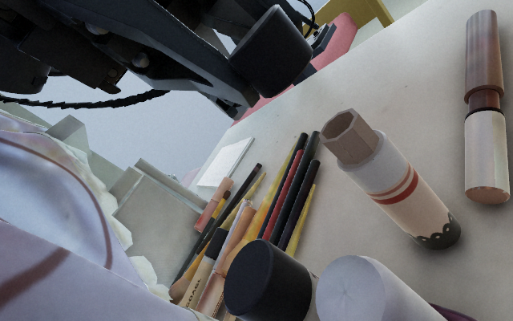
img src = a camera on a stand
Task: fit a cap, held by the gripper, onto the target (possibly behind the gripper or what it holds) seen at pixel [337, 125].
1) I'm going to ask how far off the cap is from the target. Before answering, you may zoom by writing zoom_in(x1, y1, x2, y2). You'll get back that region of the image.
zoom_in(210, 0, 400, 190)
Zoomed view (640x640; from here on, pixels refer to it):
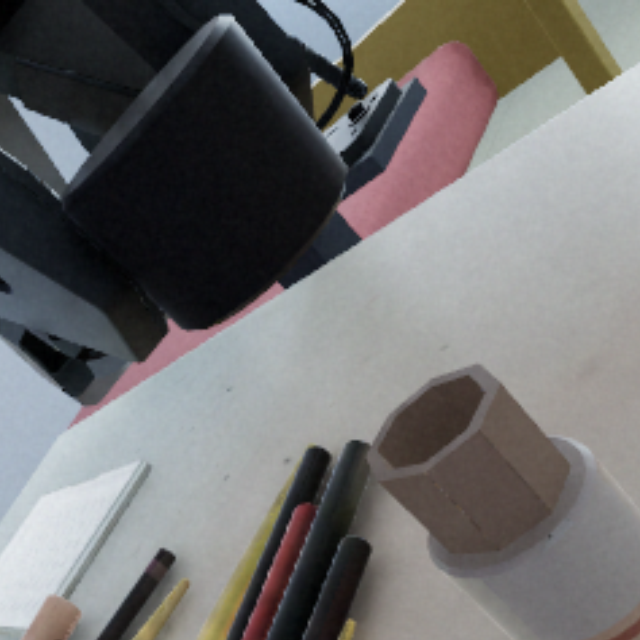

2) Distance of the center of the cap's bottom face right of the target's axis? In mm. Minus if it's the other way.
-1

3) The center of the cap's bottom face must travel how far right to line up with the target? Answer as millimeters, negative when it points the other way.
1

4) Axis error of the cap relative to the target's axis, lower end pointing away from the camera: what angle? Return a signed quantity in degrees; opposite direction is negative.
4

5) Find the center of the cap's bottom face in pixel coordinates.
(261, 252)

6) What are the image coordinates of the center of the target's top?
(427, 422)

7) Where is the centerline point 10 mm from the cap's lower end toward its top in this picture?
(185, 167)

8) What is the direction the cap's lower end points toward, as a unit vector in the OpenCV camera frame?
[0.70, 0.57, 0.42]

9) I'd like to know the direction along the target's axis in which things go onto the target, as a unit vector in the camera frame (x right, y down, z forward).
[0.73, 0.59, 0.35]

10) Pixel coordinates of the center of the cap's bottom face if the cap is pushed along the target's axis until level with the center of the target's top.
(419, 420)
